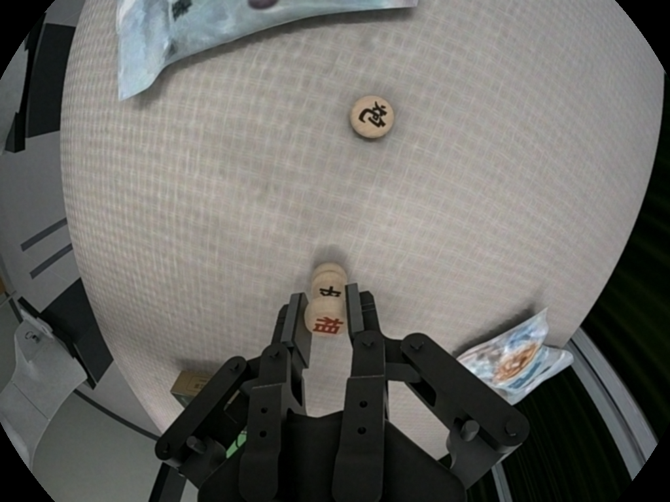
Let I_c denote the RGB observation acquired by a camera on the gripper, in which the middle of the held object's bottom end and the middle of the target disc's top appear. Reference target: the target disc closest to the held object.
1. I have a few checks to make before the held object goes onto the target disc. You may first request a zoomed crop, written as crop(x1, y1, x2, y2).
crop(290, 210, 420, 340)
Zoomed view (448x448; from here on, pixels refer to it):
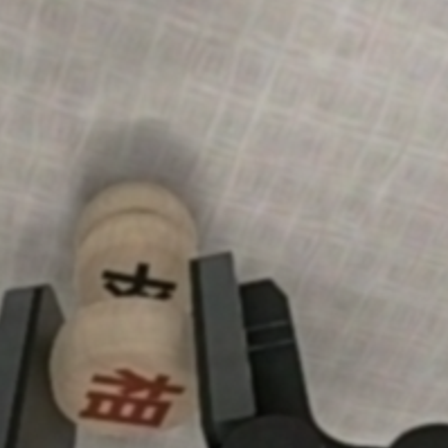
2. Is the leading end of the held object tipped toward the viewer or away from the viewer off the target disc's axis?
Toward
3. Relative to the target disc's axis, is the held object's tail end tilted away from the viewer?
Yes
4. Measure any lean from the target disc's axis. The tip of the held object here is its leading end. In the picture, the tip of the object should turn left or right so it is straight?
right
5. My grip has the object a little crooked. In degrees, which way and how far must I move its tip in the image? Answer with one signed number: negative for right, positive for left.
-5°
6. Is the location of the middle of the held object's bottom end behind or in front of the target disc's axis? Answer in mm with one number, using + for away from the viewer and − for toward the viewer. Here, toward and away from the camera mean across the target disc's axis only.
-10.8
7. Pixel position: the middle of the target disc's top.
(136, 292)
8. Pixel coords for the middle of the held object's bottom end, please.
(130, 342)
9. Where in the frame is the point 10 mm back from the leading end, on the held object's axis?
(132, 393)
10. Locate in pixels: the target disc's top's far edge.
(133, 339)
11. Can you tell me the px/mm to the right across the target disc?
5.3
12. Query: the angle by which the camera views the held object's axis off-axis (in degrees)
51°
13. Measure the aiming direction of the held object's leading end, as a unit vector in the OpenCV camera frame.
[-0.04, -0.62, 0.79]
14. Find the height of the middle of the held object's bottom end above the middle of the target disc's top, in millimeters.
27.5 mm
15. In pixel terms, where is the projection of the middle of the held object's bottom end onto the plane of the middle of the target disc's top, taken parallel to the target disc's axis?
(138, 245)
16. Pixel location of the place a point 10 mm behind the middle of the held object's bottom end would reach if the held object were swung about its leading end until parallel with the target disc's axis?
(126, 384)
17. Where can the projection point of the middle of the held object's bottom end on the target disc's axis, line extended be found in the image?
(129, 392)
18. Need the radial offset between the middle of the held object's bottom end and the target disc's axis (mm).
10.8 mm
